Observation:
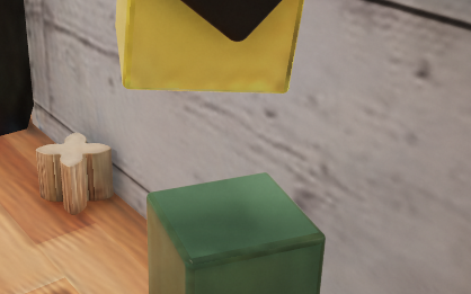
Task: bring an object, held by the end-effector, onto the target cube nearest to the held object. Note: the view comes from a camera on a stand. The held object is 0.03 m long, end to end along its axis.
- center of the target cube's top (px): (231, 211)
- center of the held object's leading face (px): (195, 59)
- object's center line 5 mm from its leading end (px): (198, 34)
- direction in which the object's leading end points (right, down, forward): [-0.08, 0.89, 0.45]
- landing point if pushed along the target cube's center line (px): (194, 213)
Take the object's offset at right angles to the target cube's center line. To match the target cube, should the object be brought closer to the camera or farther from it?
Farther
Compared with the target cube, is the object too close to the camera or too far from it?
Too close
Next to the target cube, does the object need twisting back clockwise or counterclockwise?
counterclockwise
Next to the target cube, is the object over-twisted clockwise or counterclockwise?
clockwise
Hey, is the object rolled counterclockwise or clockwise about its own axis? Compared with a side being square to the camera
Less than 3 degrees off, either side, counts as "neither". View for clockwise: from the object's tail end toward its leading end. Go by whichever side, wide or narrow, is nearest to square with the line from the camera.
counterclockwise
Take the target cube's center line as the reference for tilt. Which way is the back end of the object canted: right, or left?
It's canted right.
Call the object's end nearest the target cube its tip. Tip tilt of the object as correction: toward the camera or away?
As correction, the tip should be tilted 2° toward the camera.
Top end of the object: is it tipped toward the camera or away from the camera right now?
toward
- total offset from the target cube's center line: 7.7 mm
